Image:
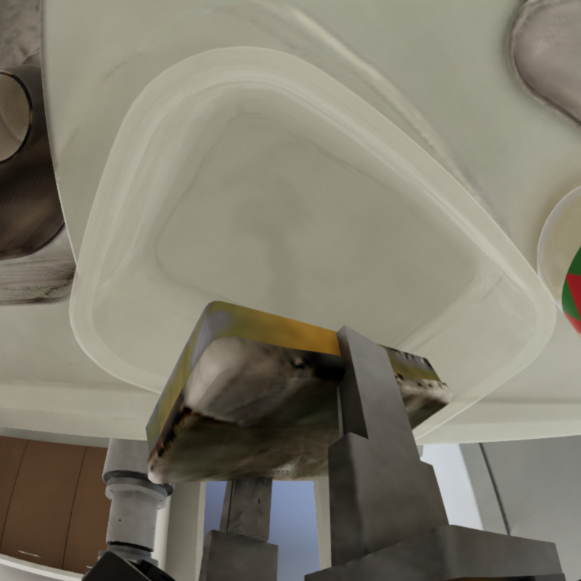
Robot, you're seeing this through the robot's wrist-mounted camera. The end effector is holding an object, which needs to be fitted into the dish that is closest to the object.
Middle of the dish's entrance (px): (337, 338)
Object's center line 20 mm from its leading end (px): (310, 441)
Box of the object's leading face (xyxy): [141, 290, 428, 437]
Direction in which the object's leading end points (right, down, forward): [-0.29, -0.80, 0.52]
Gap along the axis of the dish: 13.8 mm
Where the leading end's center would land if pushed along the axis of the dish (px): (291, 361)
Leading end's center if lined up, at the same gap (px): (342, 367)
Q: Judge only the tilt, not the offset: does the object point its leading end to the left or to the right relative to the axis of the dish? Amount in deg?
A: Left, 13 degrees
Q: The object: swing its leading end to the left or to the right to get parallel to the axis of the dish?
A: Right
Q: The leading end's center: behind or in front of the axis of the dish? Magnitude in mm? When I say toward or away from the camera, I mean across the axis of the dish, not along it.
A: Behind, 9.7 mm
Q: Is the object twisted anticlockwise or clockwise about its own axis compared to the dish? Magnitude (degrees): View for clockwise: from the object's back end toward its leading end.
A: 0 degrees
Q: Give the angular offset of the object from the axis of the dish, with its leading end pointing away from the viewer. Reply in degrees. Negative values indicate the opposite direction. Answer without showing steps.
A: -7
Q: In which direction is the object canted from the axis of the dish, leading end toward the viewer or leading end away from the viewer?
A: Toward
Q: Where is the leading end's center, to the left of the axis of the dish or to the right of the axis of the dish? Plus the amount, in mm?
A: Left, 17.5 mm
